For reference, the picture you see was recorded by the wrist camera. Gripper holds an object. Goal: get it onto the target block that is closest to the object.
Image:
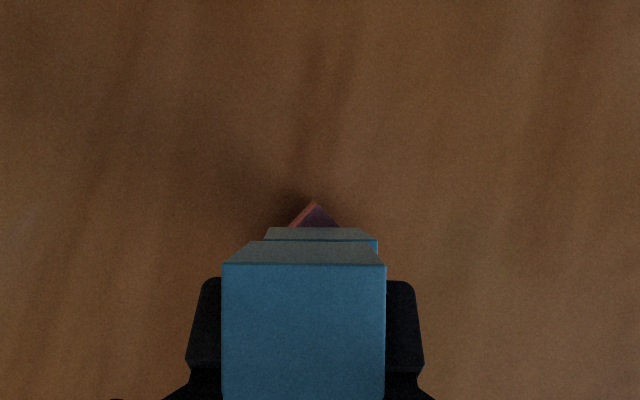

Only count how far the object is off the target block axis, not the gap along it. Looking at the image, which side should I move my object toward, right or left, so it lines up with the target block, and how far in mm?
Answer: Right, 3.0 mm
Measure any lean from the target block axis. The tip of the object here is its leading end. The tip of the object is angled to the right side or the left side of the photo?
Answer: It is angled to the right side.
